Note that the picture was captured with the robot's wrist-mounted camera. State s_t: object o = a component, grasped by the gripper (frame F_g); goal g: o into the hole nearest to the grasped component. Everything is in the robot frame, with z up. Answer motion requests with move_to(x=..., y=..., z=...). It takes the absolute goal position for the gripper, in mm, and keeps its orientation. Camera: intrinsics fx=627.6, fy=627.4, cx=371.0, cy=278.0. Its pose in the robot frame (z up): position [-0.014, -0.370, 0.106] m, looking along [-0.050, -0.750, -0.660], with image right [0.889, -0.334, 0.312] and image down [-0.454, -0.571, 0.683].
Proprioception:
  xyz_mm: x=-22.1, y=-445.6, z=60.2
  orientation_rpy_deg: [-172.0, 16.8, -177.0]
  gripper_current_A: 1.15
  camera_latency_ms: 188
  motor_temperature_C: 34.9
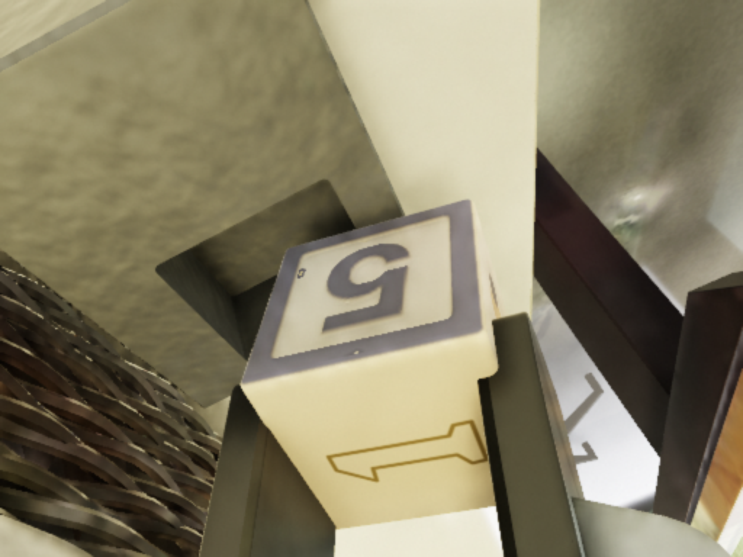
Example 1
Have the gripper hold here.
move_to(x=-22.1, y=-445.6, z=60.2)
